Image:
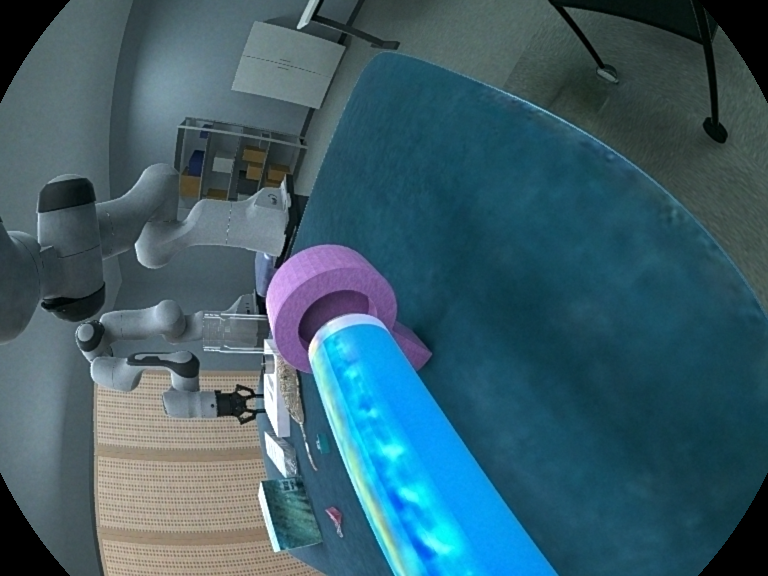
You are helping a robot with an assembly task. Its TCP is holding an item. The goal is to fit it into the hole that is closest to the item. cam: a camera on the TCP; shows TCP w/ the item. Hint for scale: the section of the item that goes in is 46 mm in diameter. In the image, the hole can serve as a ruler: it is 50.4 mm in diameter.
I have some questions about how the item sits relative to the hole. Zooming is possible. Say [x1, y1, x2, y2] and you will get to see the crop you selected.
[240, 116, 700, 576]
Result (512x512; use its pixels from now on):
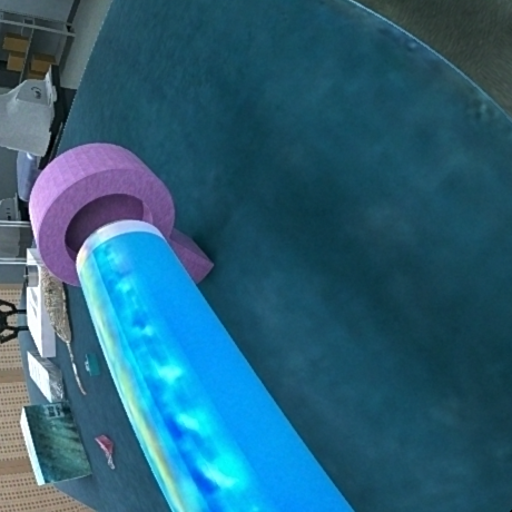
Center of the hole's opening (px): [110, 234]
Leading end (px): [119, 252]
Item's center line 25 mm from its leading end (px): [135, 286]
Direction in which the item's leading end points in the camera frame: [-0.38, -0.49, 0.78]
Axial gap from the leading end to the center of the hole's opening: 15 mm
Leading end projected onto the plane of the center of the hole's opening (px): [109, 235]
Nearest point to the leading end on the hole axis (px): [120, 251]

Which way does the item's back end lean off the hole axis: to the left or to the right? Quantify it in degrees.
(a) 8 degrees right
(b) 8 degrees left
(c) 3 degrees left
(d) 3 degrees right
c

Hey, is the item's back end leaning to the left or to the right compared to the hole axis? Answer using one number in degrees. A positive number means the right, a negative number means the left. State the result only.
-3

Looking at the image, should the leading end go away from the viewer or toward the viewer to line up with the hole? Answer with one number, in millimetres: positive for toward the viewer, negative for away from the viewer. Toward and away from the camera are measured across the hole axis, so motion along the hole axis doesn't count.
0

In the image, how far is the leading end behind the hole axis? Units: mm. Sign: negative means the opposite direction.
0
